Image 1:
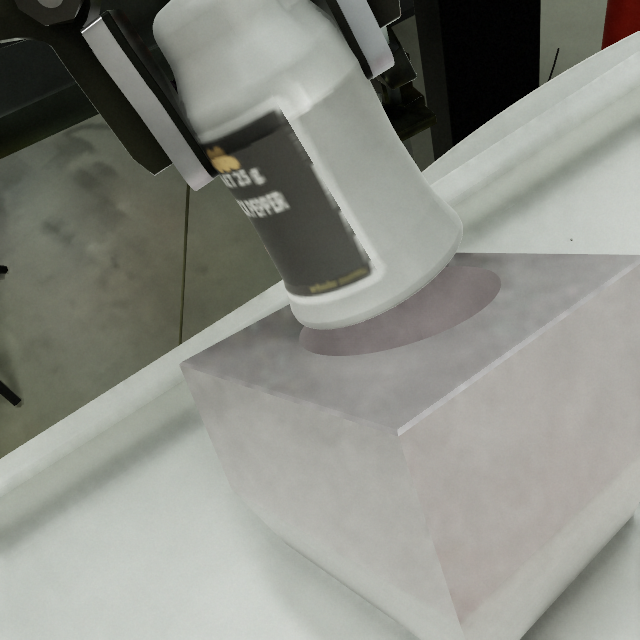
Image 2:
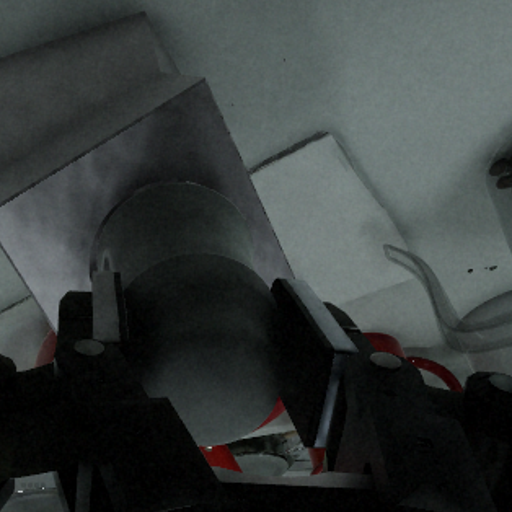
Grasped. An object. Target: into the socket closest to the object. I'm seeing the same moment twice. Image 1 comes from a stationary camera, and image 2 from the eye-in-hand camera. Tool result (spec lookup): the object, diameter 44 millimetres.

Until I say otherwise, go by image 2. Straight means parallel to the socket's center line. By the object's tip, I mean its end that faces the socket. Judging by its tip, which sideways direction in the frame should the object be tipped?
Left

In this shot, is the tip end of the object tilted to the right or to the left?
It's tilted to the right.

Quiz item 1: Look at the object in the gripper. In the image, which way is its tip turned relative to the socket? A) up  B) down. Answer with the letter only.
A

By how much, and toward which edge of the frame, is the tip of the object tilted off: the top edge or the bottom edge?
7° toward the top edge

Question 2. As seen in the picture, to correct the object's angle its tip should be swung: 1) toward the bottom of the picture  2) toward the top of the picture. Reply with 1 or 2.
1

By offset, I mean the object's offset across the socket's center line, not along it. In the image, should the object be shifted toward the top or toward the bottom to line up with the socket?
Toward the bottom

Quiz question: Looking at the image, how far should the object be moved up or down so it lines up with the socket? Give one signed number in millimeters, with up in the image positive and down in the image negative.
-4.0 mm

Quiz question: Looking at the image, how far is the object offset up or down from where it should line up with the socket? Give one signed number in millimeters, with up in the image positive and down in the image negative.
+4.0 mm

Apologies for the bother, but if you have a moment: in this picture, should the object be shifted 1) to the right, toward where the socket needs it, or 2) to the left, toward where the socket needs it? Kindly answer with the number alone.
1
